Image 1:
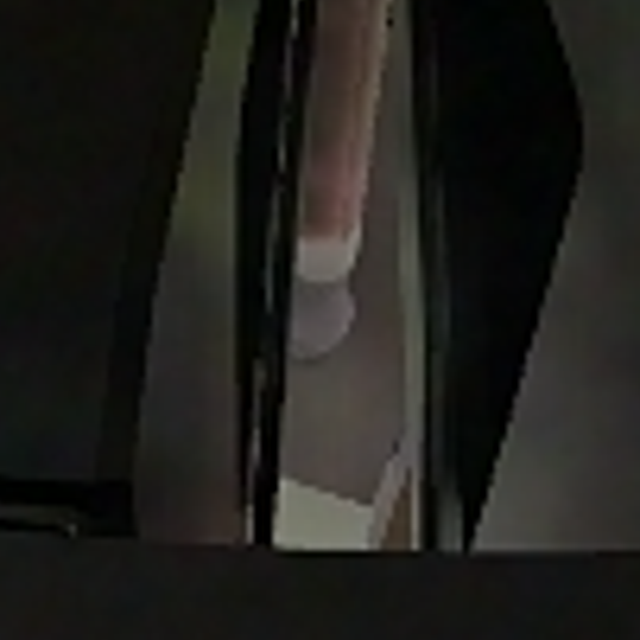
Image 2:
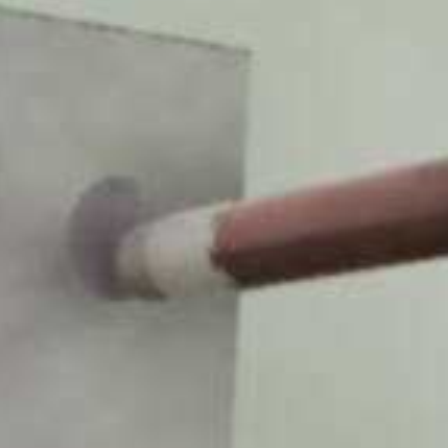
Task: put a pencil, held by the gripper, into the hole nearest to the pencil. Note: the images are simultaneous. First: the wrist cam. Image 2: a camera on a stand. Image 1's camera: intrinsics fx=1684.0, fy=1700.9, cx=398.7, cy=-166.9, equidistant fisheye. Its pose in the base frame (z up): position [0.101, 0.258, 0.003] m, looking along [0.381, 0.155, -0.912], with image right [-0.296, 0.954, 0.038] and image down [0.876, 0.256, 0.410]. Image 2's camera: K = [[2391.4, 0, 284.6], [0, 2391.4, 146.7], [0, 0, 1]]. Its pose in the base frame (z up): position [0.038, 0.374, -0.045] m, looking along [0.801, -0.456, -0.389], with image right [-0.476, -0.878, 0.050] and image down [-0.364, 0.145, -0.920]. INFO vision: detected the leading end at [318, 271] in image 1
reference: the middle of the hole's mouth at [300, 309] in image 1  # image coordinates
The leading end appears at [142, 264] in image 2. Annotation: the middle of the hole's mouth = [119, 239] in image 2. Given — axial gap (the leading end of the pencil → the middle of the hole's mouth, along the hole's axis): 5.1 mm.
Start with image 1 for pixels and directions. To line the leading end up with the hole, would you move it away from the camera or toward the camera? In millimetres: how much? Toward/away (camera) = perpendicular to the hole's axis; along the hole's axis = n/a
toward, 2.1 mm
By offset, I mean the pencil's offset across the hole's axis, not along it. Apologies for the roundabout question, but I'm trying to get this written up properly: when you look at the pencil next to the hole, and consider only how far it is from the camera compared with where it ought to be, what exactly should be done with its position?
Move it closer to the camera
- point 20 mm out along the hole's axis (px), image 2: [255, 232]
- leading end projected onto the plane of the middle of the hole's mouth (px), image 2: [109, 265]
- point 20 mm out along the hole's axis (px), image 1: [307, 217]
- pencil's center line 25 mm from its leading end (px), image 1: [327, 165]
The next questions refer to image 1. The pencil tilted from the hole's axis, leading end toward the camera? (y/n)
no
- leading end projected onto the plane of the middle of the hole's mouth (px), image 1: [315, 293]
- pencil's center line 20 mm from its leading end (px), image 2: [279, 238]
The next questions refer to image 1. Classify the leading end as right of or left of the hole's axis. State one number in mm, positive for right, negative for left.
1.6
